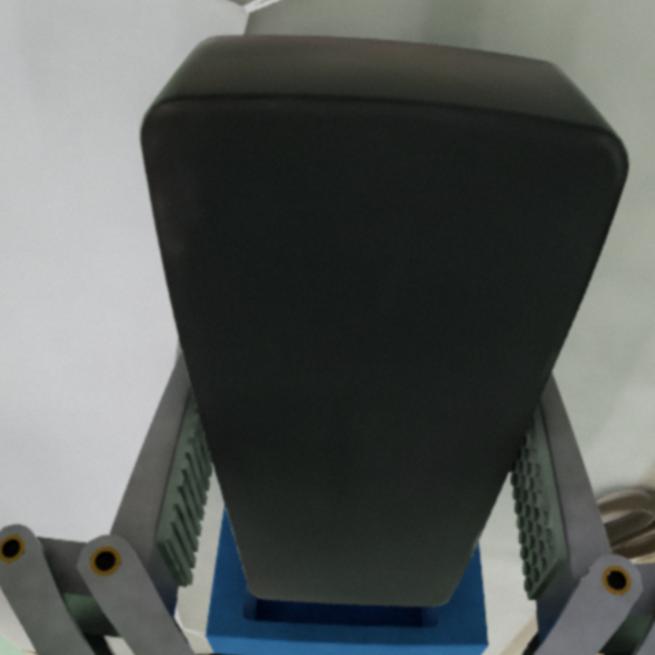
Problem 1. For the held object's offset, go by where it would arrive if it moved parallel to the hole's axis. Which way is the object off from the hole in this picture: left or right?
right

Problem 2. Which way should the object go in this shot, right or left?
It should go left.

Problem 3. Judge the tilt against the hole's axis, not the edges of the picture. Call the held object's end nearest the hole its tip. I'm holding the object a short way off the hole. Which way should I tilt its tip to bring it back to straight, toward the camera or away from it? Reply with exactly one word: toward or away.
toward

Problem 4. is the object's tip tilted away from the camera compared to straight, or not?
yes

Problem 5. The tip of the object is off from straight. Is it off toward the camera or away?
away
